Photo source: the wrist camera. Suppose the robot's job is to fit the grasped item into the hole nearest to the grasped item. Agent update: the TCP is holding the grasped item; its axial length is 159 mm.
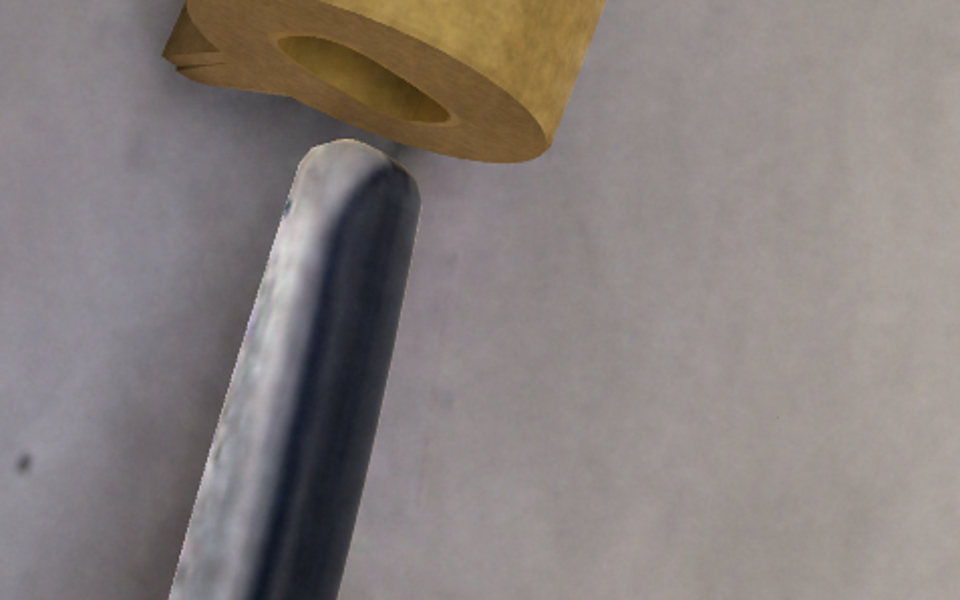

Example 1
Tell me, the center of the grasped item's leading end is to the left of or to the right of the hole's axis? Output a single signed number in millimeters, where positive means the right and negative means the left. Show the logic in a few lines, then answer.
Leading end at (370, 152), hole at (364, 80)
Gap along the axis ≈ 6.3 mm
Pushed straight in, it lands at (394, 92)
Its miss has a component of 32.3 px to the right
Scale that way ≈ 10.55 px/mm
Offset = 32.3 / 10.55 = 3.1 mm
=> 3.1
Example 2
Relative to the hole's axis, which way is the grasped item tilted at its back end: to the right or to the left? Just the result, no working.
right
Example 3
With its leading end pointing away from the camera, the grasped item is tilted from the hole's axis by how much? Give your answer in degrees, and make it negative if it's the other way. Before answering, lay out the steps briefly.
If it were straight, the grasped item would be seen about 77° from end-on
It's seen about 68° from end-on
Its back end leans 77 - 68 = 9° nearer to the camera, so its leading end points further from the camera
=> 9
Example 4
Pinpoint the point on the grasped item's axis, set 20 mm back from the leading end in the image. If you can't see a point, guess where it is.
(316, 354)
